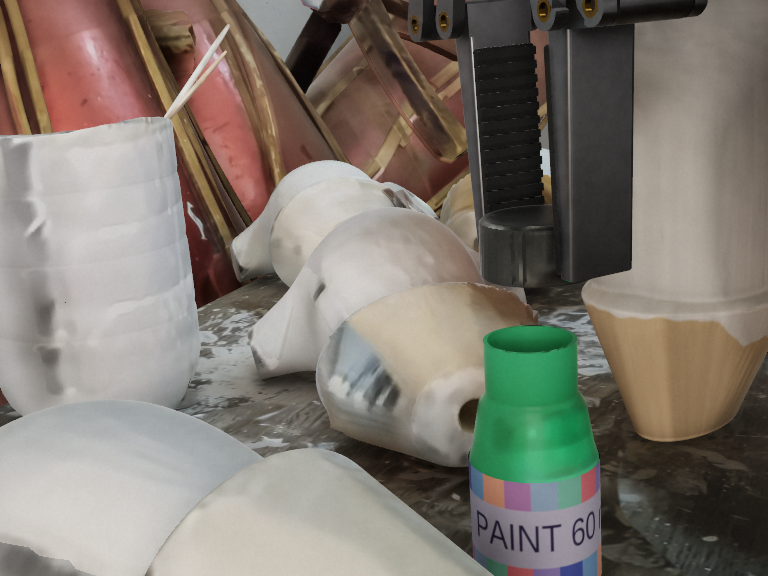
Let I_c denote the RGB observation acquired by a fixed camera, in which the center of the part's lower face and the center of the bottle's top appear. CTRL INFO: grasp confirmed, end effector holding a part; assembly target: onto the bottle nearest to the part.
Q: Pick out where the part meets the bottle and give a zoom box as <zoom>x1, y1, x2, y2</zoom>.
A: <zoom>370, 180, 600, 410</zoom>
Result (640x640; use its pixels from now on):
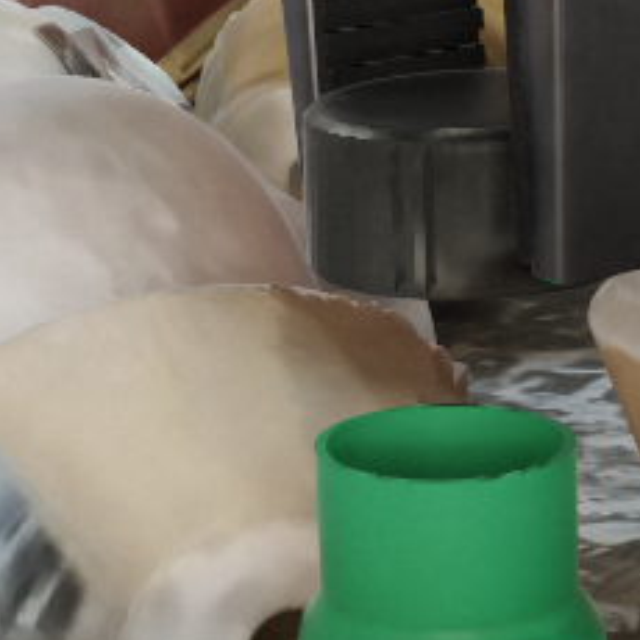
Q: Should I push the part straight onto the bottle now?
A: Not yet. Shift the part 4 mm left and 4 mm toward the camera. Then guide it straight on.
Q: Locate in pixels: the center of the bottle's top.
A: x=444, y=441
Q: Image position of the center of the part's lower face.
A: x=473, y=256
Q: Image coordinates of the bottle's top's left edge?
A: x=312, y=444
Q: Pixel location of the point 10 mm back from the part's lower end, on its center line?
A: x=470, y=165
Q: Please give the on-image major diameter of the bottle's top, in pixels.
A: 263
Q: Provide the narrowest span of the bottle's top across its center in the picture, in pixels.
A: 80
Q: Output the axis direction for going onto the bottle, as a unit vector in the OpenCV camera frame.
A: [0.07, 0.97, 0.25]
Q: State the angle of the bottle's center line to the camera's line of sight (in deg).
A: 72
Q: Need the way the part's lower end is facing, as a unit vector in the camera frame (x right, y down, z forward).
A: [0.08, 0.96, 0.25]
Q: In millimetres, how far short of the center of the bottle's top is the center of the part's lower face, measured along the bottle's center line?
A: 19 mm
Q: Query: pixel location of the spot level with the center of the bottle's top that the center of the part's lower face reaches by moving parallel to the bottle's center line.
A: x=478, y=429
